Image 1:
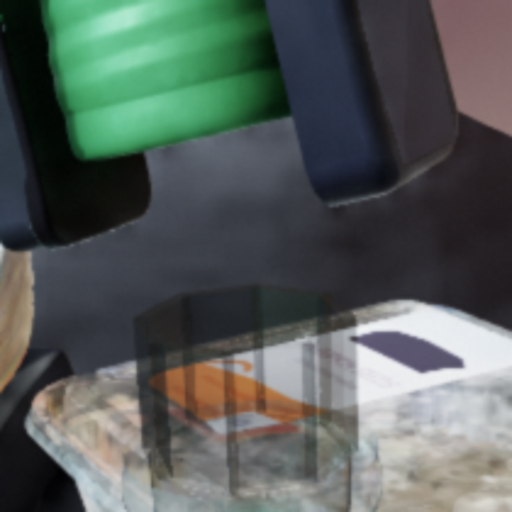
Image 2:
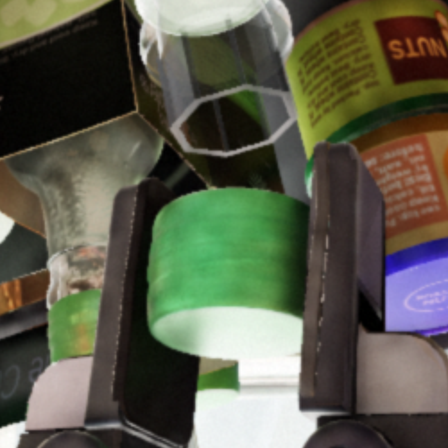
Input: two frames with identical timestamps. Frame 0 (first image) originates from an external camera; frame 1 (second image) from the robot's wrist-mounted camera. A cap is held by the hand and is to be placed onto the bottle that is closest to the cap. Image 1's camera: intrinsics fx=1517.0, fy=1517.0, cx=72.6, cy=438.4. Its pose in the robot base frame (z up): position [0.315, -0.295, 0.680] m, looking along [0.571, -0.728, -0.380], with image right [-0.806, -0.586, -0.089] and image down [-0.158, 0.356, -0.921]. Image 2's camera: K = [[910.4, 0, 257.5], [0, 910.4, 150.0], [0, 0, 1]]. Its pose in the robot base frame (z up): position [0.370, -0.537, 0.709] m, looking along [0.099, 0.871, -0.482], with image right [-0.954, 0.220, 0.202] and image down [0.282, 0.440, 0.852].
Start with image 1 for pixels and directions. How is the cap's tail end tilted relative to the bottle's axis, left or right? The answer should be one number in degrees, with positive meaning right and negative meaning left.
-9
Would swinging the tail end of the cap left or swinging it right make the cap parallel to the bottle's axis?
right
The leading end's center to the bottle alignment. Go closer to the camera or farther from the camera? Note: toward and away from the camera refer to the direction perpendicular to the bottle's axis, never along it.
closer
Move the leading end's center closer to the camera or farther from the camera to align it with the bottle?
closer
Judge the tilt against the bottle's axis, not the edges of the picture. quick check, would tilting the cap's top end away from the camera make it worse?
yes
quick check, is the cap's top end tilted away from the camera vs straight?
yes
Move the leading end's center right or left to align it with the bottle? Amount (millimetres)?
right, 2.1 mm
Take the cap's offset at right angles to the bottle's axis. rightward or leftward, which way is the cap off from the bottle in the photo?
leftward
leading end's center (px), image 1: (210, 132)
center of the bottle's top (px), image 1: (242, 316)
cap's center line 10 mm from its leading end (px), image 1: (187, 22)
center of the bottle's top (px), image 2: (235, 123)
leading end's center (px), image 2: (239, 223)
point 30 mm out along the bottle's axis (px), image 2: (274, 297)
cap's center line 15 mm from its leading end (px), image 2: (236, 318)
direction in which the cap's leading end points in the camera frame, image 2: [0.02, -0.87, 0.50]
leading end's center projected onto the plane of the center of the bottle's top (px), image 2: (219, 126)
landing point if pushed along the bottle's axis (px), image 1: (220, 312)
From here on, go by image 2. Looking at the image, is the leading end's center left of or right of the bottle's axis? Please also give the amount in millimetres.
left, 2.7 mm
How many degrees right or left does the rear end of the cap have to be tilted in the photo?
13° right.
